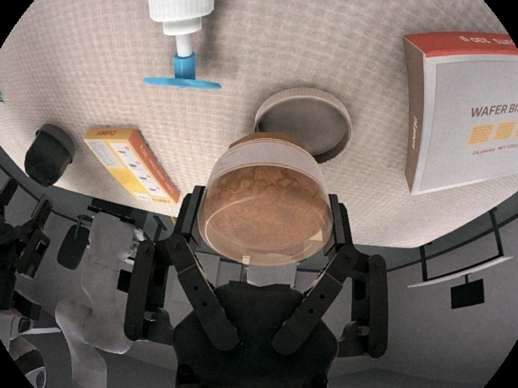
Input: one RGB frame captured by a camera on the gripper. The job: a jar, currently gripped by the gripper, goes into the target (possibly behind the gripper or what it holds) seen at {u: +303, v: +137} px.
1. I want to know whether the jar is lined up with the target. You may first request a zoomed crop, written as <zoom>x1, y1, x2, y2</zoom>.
<zoom>180, 80, 410, 310</zoom>
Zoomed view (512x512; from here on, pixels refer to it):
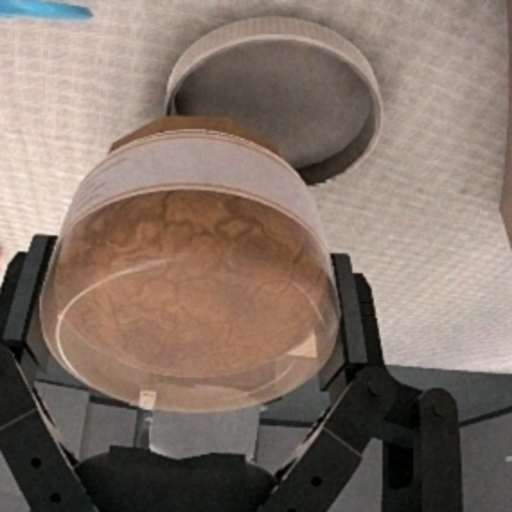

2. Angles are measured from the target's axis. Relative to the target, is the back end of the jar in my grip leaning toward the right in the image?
Yes

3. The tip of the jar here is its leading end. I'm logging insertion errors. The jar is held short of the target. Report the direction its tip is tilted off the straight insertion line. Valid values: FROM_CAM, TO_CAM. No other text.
FROM_CAM

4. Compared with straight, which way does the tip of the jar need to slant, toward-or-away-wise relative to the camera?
Toward the camera

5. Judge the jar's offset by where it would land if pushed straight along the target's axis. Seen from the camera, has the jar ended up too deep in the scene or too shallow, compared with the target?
Too deep

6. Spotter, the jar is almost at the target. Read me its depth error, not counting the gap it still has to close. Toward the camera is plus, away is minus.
-14.3 mm

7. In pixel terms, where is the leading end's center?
(194, 207)

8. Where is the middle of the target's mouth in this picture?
(274, 127)

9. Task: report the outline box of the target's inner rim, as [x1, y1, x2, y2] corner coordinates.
[171, 40, 375, 190]

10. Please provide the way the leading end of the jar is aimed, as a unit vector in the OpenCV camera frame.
[0.06, -0.70, 0.71]

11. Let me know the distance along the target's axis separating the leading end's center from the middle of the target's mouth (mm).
28.3 mm

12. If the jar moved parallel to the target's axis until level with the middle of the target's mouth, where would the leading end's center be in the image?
(200, 149)

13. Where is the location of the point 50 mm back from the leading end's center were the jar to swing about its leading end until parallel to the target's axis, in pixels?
(180, 339)

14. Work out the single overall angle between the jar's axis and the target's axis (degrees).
16°
